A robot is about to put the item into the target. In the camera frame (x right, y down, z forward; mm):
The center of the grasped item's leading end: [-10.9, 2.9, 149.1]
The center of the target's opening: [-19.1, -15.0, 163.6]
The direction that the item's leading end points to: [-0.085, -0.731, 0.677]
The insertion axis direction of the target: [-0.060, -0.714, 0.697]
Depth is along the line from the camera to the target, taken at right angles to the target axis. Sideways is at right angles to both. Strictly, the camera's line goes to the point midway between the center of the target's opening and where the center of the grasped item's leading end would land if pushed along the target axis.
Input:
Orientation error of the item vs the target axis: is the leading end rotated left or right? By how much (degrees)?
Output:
1.5° left
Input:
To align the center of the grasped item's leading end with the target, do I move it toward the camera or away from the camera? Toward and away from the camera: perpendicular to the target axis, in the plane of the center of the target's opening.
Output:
Toward
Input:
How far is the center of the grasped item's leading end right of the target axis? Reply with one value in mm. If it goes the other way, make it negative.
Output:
7.0
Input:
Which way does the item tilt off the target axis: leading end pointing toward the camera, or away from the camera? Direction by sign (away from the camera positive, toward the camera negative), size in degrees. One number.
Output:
-1.4
